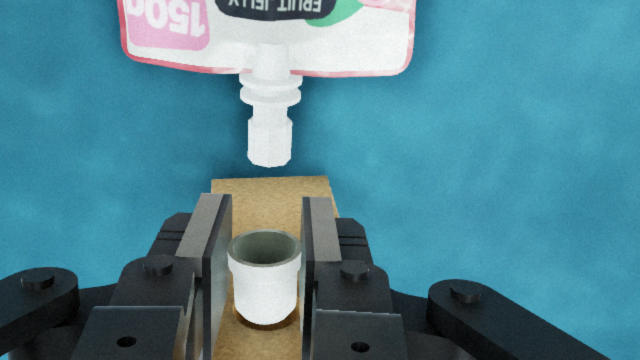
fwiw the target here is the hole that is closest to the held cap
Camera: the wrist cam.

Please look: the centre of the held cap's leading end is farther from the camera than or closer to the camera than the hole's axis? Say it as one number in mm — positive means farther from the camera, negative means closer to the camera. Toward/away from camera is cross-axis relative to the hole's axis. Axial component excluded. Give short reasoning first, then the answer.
Leading end at [265, 308], hole at [267, 306]
Gap along the axis ≈ 1.4 mm
Pushed straight in, it lands at [265, 313]
Its miss has a component of 6.4 px closer to the camera
Scale that way ≈ 2.75 px/mm
Offset = 6.4 / 2.75 = 2.3 mm
Final answer: -2.3

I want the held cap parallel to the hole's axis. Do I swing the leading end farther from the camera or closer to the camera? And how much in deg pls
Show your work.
Leading end at [265, 308]
10 mm back along its center line: [265, 272]
If it were straight, that would be at [265, 274]
The difference has a component of 1.8 px farther from the camera
At about 2.65 px/mm, that's 1.8 / 2.65 = 0.7 mm
Its rear end leans asin(0.7 / 10) = 4° that way, so its leading end points closer to the camera
Final answer: farther, 4 deg
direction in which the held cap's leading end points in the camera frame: [-0.03, 0.90, 0.42]
